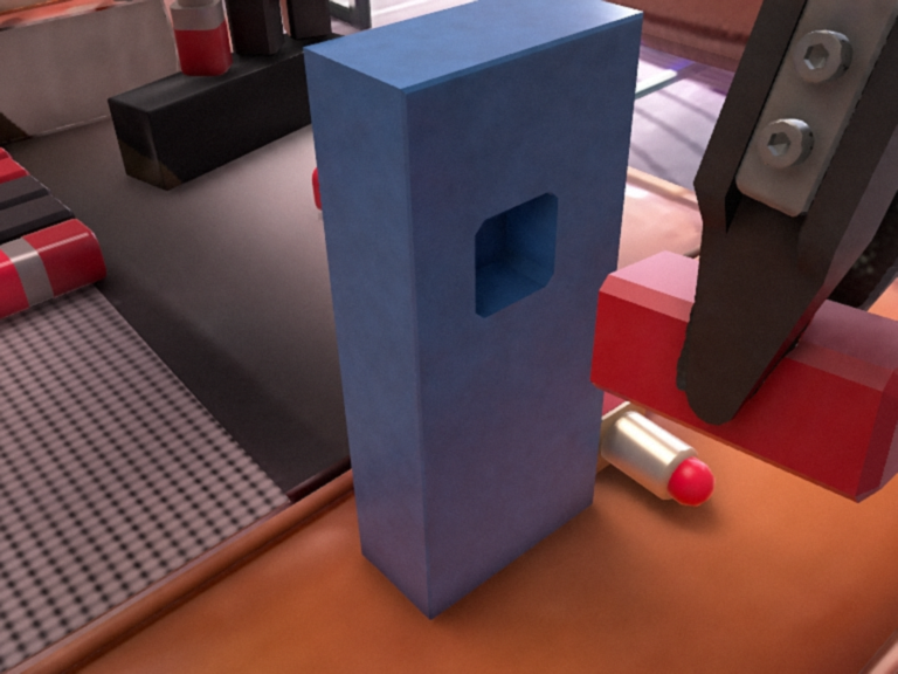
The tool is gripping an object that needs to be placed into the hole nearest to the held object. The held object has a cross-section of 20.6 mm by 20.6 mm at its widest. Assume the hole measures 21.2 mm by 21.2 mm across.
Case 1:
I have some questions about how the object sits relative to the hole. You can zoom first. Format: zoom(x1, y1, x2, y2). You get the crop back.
zoom(338, 0, 898, 560)
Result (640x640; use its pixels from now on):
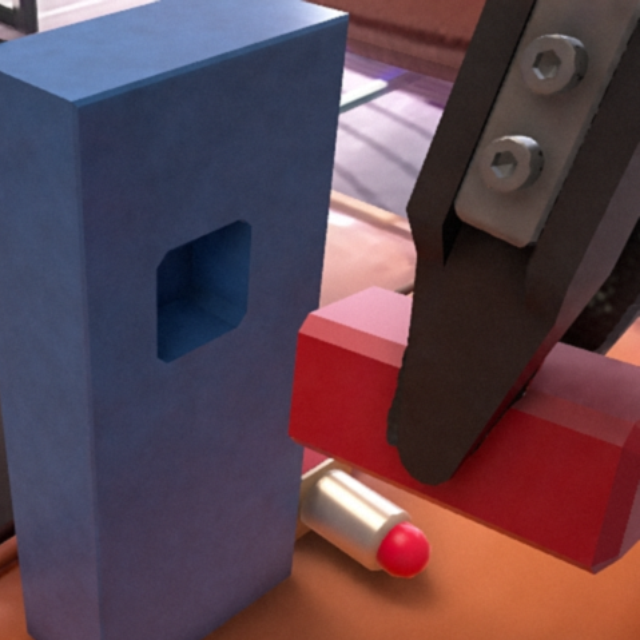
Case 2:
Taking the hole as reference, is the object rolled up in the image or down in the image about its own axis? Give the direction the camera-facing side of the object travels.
up
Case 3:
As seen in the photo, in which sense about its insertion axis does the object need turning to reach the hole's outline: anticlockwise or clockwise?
anticlockwise
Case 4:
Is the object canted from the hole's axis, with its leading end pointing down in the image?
yes
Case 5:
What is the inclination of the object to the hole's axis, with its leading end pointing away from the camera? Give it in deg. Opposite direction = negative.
0
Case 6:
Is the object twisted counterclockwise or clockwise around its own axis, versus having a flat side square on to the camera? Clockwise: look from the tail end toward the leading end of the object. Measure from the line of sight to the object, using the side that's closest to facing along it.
counterclockwise
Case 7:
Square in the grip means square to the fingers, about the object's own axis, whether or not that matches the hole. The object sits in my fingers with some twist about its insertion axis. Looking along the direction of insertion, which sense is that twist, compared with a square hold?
Counterclockwise
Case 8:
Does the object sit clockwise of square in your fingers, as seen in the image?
No
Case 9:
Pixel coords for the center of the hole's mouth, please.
(204, 291)
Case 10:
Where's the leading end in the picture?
(335, 364)
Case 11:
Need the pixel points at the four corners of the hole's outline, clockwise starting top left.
(156, 256), (252, 213), (246, 322), (157, 368)
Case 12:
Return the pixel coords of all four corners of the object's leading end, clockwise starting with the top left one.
(299, 317), (382, 282), (365, 404), (286, 447)
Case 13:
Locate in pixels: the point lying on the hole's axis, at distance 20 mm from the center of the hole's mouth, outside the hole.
(295, 340)
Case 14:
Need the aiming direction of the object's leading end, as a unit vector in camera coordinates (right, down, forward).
[-0.70, -0.32, 0.63]
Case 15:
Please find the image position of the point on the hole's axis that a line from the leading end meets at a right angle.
(337, 363)
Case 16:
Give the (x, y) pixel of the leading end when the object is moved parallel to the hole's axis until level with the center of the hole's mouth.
(202, 292)
